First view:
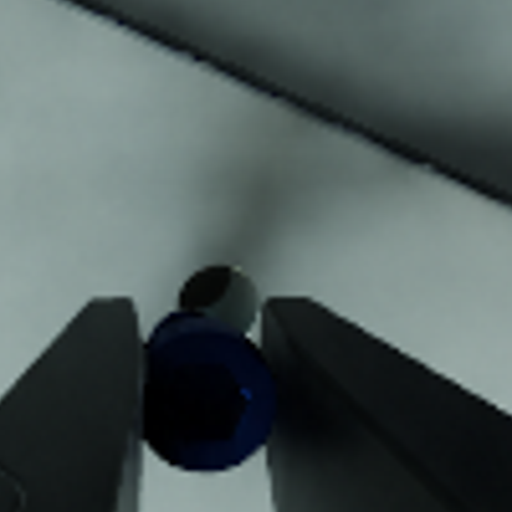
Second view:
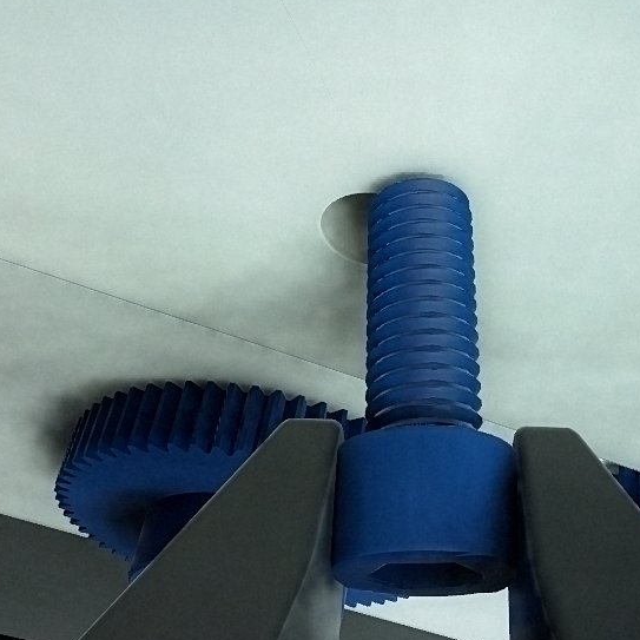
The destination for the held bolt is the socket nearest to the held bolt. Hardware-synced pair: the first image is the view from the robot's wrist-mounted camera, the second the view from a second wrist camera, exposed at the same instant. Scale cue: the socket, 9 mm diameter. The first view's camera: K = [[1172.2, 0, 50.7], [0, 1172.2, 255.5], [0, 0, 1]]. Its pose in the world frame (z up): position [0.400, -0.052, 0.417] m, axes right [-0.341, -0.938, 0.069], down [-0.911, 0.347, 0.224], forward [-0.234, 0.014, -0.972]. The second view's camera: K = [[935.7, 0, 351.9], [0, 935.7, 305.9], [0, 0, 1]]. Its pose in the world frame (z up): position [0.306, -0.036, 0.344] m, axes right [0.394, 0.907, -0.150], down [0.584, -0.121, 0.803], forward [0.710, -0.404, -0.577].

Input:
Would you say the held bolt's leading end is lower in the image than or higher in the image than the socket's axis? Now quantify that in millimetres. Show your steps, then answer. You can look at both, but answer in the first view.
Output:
Leading end at [185, 346], socket at [218, 305]
Gap along the axis ≈ 1.0 mm
Pushed straight in, it lands at [183, 343]
Its miss has a component of 37.2 px toward the bottom of the picture
Scale that way ≈ 8.7 px/mm
Offset = 37.2 / 8.7 = 4.3 mm
Answer: lower, 4.3 mm
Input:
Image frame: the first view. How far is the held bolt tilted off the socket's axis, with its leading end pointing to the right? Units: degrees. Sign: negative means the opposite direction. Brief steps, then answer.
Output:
Leading end at [185, 346]
20 mm back along its center line: [198, 383]
If it were straight, that would be at [223, 409]
The difference has a component of 25.7 px to the left
At about 10.6 px/mm, that's 25.7 / 10.6 = 2.4 mm
Its back end leans asin(2.4 / 20) = 7° that way, so its leading end points to the right
Answer: 7
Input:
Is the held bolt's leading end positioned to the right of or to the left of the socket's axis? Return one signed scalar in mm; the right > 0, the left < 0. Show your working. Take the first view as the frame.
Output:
Leading end at [185, 346], socket at [218, 305]
Gap along the axis ≈ 1.0 mm
Pushed straight in, it lands at [183, 343]
Its miss has a component of 34.3 px to the left
Scale that way ≈ 8.95 px/mm
Offset = 34.3 / 8.95 = 3.8 mm
Answer: -3.8
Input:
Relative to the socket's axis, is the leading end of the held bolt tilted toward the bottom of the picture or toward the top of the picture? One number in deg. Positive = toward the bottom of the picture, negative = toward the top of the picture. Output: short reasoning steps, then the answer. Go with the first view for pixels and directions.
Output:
Leading end at [185, 346]
20 mm back along its center line: [198, 383]
If it were straight, that would be at [223, 409]
The difference has a component of 26.2 px toward the top of the picture
At about 10.16 px/mm, that's 26.2 / 10.16 = 2.6 mm
Its back end leans asin(2.6 / 20) = 7° that way, so its leading end points toward the bottom of the picture
Answer: 7
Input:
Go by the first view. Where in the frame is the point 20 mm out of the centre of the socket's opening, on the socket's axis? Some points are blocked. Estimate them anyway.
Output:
[263, 362]
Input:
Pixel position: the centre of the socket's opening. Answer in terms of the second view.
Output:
[374, 232]
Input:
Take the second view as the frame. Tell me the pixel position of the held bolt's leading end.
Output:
[419, 209]
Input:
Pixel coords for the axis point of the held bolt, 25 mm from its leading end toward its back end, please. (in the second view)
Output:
[425, 525]
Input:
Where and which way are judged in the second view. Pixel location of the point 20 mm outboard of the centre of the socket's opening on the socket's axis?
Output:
[336, 446]
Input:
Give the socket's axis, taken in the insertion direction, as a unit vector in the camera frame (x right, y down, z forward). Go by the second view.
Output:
[0.15, -0.80, 0.58]
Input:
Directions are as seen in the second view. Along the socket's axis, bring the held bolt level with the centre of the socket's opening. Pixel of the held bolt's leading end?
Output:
[420, 200]
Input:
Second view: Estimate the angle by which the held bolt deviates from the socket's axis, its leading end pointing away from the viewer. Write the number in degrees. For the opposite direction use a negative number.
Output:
-7
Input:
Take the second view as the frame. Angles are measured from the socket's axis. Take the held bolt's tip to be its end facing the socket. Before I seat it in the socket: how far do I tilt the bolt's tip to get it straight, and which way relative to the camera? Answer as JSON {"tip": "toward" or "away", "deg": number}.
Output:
{"tip": "away", "deg": 7}
